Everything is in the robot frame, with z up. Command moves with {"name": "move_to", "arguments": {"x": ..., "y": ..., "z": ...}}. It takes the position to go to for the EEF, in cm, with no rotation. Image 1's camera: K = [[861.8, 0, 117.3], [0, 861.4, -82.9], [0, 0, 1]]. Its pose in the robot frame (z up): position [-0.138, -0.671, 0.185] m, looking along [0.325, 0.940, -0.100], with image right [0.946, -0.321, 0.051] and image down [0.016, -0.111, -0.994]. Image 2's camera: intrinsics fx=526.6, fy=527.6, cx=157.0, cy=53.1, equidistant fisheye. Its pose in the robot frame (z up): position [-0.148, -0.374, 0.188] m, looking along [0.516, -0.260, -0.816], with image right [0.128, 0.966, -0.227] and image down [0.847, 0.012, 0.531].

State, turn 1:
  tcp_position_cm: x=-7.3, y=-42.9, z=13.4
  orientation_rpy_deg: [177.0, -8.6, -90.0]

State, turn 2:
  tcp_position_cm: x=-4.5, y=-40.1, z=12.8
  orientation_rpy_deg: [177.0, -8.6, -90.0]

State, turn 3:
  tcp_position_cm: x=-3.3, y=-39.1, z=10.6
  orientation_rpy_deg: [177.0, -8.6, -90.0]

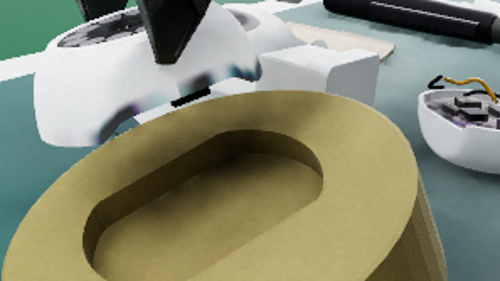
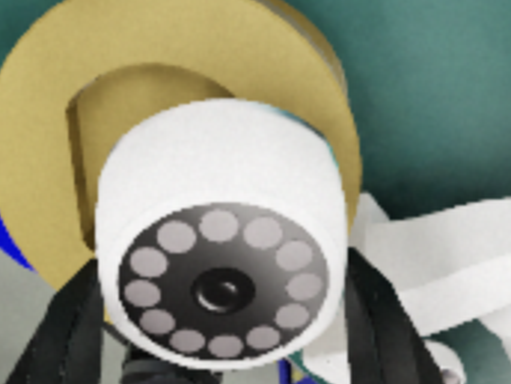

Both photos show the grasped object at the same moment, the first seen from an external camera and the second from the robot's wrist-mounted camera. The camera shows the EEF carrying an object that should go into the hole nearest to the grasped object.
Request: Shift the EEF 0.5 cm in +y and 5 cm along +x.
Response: {"name": "move_to", "arguments": {"x": 1.7, "y": -38.6, "z": 10.6}}
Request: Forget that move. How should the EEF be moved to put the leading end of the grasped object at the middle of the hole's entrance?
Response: {"name": "move_to", "arguments": {"x": -2.5, "y": -41.9, "z": 8.0}}
